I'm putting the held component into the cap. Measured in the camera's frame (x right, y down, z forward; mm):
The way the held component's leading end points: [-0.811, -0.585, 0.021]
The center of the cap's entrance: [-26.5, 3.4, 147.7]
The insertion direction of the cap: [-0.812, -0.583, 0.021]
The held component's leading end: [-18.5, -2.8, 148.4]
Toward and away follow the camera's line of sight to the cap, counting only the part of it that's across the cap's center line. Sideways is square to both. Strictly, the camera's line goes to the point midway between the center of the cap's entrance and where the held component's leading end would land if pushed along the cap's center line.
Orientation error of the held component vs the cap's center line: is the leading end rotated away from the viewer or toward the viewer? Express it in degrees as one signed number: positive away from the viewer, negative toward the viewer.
0
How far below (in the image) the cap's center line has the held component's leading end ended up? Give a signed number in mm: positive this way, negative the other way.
-9.7
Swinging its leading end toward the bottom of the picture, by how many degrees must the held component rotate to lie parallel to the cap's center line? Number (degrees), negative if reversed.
0
